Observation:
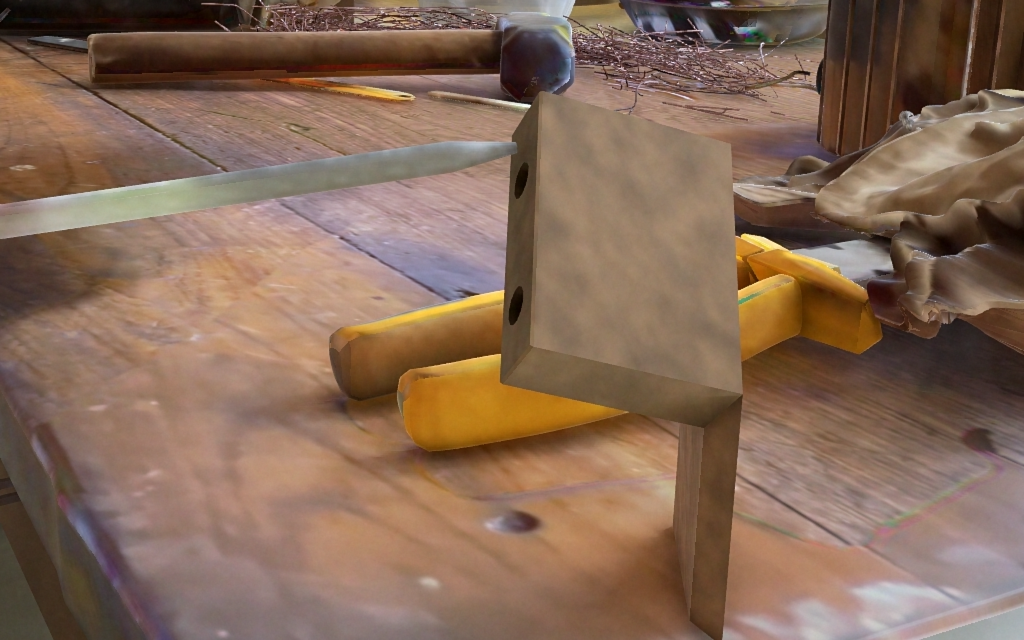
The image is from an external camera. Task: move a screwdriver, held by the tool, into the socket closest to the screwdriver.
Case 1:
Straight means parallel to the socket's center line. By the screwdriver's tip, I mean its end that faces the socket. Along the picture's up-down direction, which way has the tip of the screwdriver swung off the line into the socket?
Upward
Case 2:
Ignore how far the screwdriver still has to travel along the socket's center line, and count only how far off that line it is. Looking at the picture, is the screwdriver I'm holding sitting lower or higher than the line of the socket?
higher
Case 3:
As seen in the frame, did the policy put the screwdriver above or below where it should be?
Above
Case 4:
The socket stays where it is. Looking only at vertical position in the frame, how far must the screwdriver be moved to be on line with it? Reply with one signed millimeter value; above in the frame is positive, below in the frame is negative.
-5.3 mm
